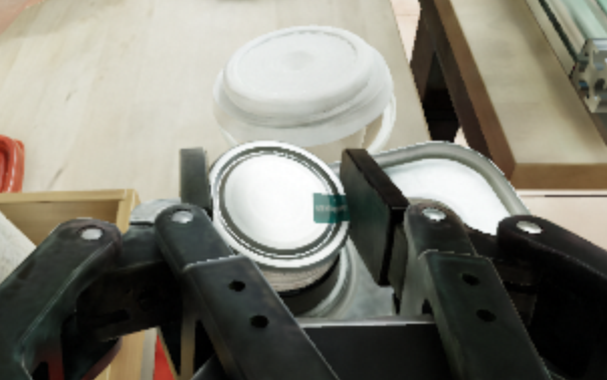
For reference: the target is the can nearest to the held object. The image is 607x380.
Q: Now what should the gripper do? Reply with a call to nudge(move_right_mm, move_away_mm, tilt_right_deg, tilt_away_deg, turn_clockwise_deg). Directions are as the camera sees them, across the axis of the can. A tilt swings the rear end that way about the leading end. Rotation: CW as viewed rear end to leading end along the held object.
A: nudge(2.9, 0.6, -12, 1, 0)
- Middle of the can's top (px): (279, 238)
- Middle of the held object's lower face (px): (268, 223)
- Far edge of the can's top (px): (276, 186)
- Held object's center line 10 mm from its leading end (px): (275, 204)
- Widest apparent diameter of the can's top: 126 px
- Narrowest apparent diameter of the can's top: 111 px
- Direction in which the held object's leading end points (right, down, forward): [-0.14, 0.71, 0.69]
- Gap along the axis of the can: 9.5 mm
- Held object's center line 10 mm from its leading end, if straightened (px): (268, 203)
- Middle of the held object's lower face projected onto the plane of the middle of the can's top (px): (269, 239)
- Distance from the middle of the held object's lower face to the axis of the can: 3.0 mm
